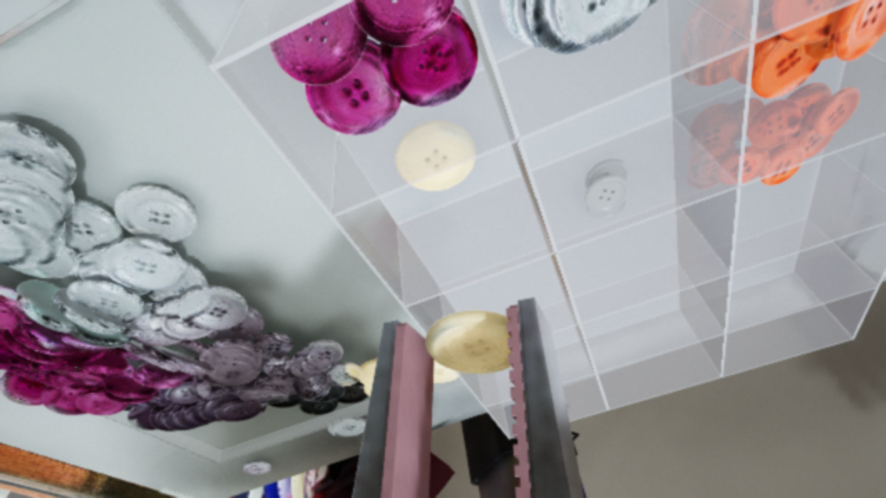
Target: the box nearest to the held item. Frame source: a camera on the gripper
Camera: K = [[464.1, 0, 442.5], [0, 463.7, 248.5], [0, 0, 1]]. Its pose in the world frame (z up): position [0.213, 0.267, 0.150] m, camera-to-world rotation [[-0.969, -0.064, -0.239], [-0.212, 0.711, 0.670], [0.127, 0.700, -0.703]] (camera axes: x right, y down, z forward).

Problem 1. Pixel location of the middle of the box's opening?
[452, 236]
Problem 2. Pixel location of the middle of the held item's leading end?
[476, 339]
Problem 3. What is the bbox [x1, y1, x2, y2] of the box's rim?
[334, 141, 554, 306]
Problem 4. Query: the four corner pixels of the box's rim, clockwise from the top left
[334, 217], [517, 141], [554, 252], [404, 306]
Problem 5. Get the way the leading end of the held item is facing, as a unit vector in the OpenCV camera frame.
[0.05, -0.71, 0.70]
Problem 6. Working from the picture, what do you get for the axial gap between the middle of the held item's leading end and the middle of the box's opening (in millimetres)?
27.6
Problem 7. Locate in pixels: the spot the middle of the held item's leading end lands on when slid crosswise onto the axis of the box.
[467, 306]
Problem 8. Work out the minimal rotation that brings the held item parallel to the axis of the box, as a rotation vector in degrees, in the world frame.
[3, -10, 0]
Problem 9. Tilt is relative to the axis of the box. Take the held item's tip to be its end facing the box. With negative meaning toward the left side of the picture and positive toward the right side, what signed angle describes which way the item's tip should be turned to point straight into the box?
-10°
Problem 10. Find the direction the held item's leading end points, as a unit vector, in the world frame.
[-0.17, -0.05, -0.98]
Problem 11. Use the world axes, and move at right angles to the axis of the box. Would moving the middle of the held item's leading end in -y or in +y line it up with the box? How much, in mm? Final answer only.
15.0 mm -y
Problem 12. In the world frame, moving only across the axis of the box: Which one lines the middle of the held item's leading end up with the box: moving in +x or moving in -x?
+x
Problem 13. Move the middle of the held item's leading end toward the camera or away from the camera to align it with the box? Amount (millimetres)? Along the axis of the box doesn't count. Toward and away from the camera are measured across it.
16.5 mm toward
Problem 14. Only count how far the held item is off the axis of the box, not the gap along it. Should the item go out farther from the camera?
No
